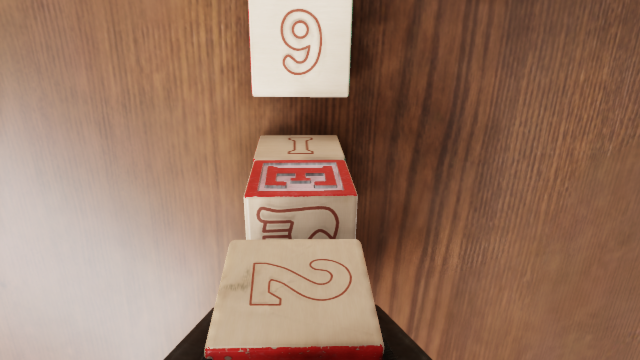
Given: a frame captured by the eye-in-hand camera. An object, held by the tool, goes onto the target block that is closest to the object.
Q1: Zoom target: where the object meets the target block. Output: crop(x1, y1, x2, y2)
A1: crop(200, 110, 450, 360)
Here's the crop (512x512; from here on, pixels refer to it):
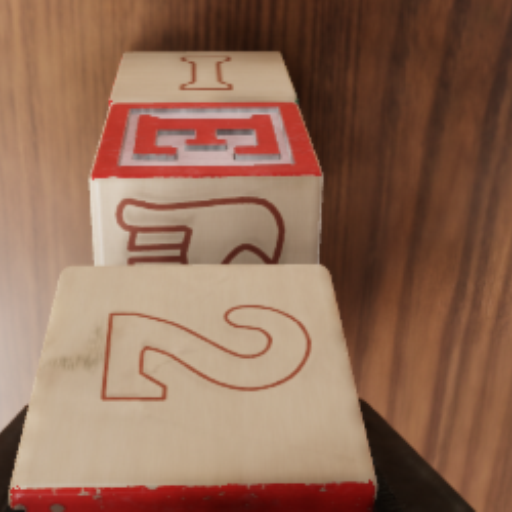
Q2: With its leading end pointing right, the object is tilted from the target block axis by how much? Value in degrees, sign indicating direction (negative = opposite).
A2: 0
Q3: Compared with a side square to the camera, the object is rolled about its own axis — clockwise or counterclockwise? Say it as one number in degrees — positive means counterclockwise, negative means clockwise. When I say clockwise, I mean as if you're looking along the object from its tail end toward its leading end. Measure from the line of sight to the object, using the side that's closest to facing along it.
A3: 0
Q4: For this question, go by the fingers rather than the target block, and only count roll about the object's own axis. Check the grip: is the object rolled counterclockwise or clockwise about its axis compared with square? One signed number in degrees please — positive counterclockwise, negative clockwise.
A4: 1
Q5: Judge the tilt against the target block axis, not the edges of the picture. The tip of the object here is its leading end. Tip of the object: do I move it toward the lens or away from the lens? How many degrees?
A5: Away from the lens, 7°
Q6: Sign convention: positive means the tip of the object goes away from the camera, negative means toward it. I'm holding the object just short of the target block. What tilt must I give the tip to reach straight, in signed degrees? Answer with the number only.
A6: 7
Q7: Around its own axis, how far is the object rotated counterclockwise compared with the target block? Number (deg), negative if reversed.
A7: -1
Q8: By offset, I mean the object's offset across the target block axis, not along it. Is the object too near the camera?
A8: No
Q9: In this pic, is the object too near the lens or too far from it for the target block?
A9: Too far
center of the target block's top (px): x=207, y=281
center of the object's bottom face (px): x=196, y=363
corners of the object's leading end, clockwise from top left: x=59, y=262, x=330, y=261, x=312, y=449, x=77, y=454
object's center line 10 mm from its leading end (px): x=195, y=427
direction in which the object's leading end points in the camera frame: [-0.05, -0.47, 0.88]
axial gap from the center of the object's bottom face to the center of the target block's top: 11.3 mm
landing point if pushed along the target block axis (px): x=195, y=311
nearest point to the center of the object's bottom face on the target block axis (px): x=209, y=330
